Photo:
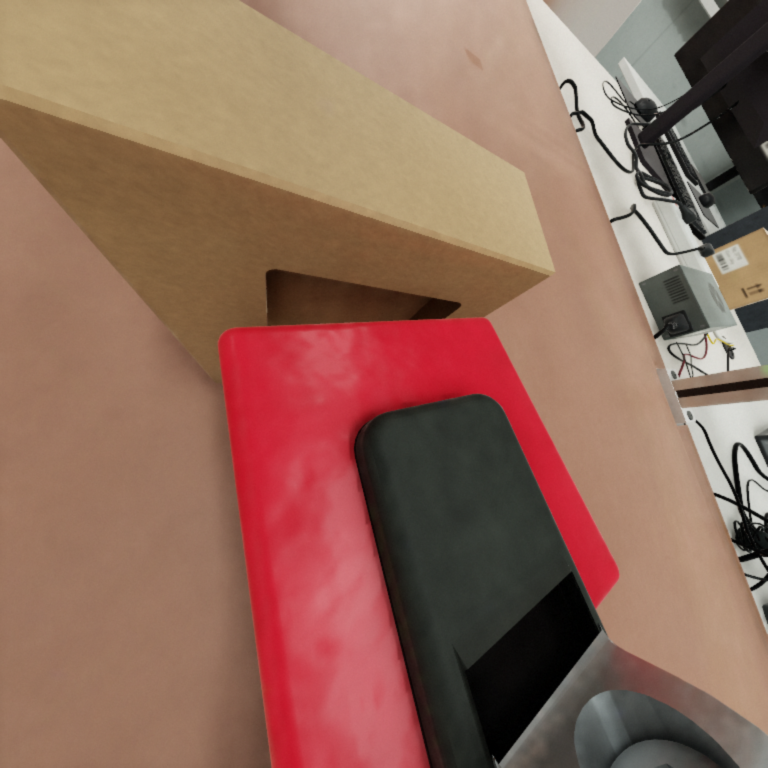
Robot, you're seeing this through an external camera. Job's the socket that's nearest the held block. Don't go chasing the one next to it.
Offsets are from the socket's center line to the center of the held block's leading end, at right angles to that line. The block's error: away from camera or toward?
Toward the camera.
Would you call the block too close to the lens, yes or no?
Yes
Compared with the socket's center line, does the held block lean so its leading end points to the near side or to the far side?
Far side
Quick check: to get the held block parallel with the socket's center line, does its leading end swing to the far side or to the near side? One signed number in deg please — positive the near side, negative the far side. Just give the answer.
6
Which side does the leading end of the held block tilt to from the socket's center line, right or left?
Left
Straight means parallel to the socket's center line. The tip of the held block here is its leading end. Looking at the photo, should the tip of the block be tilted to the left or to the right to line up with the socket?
To the right.
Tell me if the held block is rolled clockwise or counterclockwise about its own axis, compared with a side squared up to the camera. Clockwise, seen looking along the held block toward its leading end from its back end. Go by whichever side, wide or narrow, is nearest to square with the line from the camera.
Clockwise
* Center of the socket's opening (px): (352, 334)
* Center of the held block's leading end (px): (353, 375)
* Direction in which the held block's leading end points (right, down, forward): [-0.31, -0.91, 0.28]
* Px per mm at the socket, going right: 3.0
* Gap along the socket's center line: 19 mm
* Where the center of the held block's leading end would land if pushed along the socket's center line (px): (347, 308)
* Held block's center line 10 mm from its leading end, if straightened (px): (357, 415)
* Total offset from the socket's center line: 16 mm
